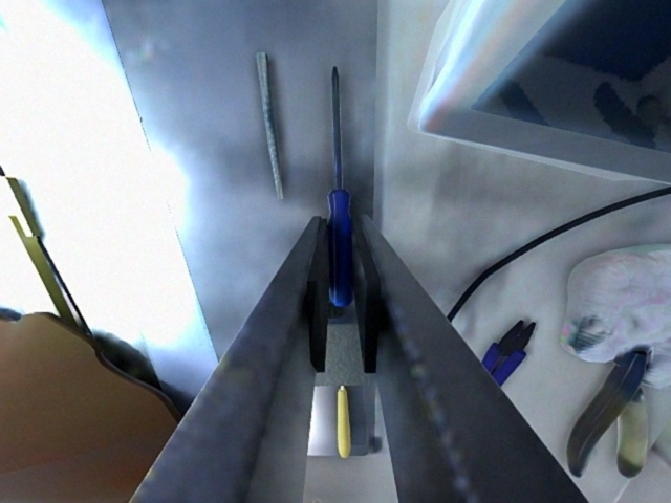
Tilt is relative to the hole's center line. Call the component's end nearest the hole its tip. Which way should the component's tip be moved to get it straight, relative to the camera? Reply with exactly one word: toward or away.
away

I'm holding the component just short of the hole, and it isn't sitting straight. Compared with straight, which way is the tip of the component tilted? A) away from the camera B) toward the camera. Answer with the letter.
B

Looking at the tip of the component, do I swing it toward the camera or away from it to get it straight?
Away

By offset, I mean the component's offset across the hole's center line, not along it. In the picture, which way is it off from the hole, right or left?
right

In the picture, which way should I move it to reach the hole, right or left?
left
